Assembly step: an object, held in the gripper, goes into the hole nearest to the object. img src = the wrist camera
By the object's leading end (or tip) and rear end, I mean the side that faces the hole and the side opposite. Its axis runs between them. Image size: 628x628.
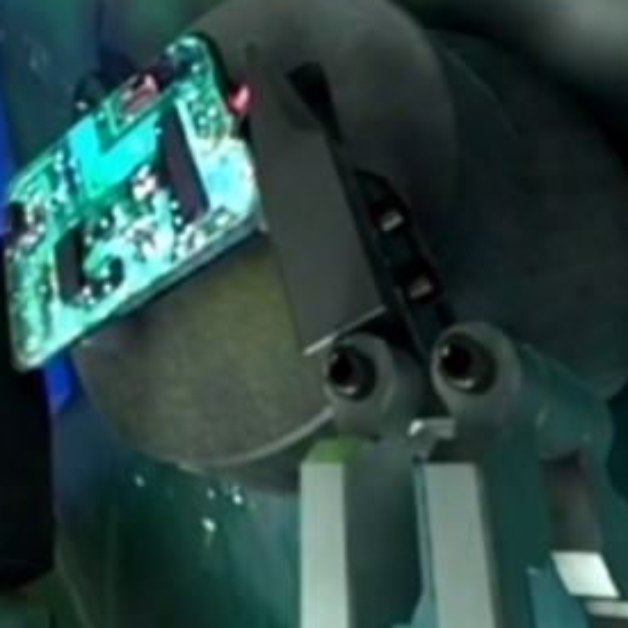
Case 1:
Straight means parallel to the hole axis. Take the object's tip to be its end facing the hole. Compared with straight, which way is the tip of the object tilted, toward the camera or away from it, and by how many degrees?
Away from the camera, 6°
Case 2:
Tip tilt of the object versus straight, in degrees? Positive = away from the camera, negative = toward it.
+6°
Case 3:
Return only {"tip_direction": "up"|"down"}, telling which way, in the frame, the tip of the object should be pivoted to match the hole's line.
{"tip_direction": "down"}
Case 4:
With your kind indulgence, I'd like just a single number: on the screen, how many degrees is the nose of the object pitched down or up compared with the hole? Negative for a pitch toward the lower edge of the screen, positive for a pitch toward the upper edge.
+4°
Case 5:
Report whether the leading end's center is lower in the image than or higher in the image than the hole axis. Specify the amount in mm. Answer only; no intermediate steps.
lower, 12.1 mm
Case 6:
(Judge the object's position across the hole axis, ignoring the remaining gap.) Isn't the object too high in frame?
No
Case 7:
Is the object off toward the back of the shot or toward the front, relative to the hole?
Toward the front
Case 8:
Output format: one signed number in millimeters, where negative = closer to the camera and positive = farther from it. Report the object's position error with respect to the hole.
-1.9
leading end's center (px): [186, 230]
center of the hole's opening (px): [224, 183]
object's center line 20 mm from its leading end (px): [116, 202]
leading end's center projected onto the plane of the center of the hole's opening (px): [202, 239]
